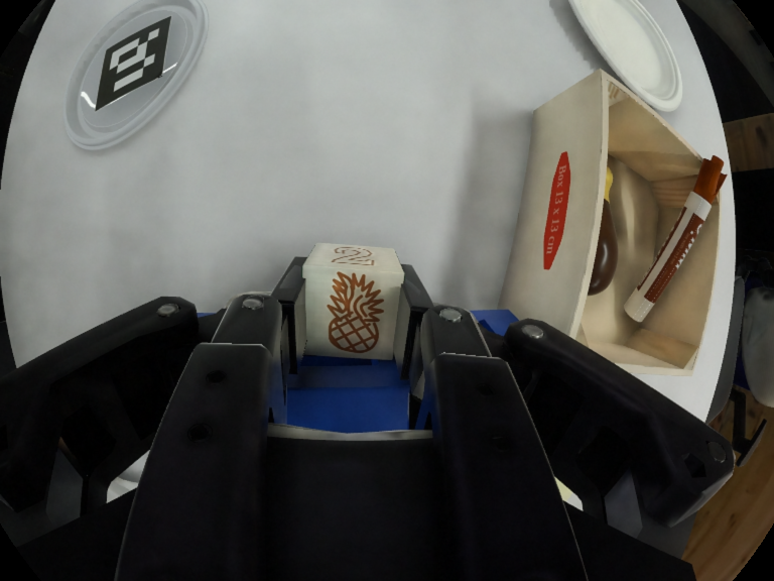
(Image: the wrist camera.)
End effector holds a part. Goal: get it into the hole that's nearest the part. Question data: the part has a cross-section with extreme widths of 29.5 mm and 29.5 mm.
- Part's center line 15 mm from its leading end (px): (351, 297)
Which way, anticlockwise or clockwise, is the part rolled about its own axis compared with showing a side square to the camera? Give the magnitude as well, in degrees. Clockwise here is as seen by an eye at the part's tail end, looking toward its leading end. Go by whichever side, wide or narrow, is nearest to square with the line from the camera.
0 degrees
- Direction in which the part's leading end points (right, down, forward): [-0.11, 0.93, 0.36]
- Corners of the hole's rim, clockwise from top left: (296, 320), (371, 319), (379, 365), (284, 365)
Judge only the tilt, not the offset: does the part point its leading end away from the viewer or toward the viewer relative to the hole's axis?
Toward
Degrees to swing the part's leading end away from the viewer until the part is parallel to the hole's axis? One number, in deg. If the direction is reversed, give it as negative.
2
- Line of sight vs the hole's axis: 58 degrees
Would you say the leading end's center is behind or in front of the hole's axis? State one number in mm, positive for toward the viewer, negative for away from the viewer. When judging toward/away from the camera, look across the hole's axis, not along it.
0
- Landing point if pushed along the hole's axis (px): (349, 339)
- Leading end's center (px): (348, 335)
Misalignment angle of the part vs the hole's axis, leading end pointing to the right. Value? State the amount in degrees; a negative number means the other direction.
-4
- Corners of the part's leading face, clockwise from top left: (313, 314), (386, 319), (393, 361), (301, 355)
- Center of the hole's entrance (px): (332, 340)
